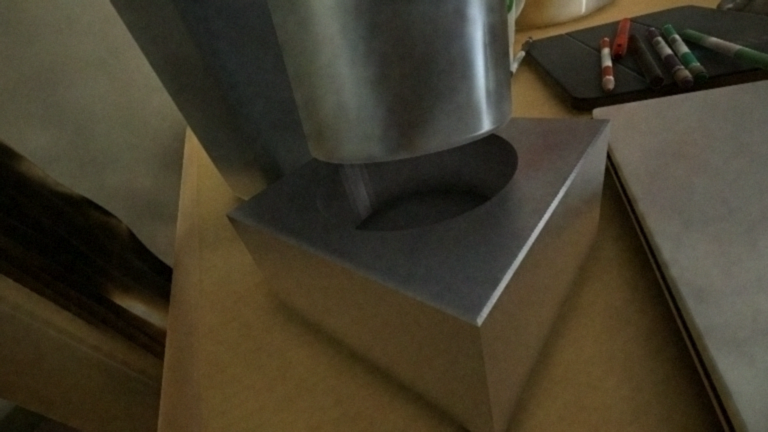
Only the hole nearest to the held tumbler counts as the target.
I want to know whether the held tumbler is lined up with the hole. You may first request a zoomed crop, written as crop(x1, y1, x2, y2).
crop(300, 10, 630, 340)
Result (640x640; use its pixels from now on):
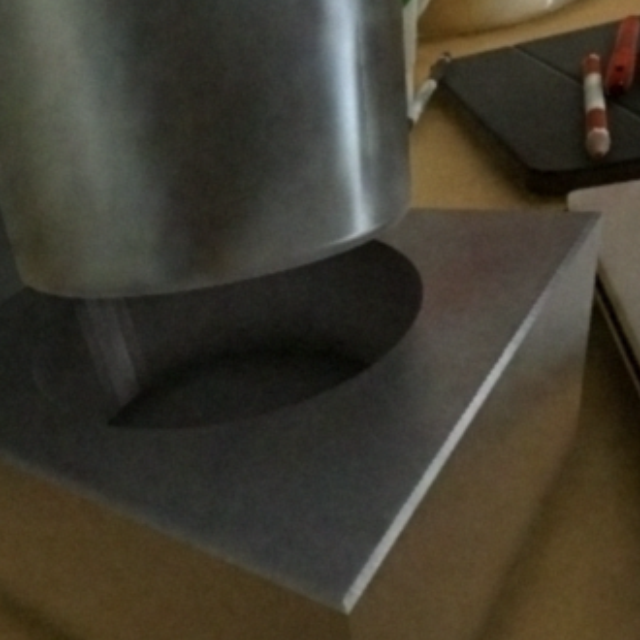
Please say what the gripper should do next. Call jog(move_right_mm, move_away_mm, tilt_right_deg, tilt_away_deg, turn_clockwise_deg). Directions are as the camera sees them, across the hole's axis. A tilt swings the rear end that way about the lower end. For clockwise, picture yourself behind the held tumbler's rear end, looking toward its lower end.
jog(-1.6, -1.0, -3, -10, 0)
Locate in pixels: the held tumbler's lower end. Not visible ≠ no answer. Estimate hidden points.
(209, 240)
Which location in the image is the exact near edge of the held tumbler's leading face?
(223, 287)
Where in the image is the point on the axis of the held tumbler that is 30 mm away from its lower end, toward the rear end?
(181, 73)
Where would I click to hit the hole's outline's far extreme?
(202, 240)
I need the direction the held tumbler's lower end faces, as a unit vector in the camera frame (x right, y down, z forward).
[0.19, 0.90, 0.40]
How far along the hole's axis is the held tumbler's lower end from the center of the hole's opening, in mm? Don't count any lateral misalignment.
14 mm
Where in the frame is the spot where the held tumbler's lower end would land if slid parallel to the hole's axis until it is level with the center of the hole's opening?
(223, 304)
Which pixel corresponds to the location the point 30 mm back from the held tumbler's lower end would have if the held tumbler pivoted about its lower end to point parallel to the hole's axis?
(173, 77)
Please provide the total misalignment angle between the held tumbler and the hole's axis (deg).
10°
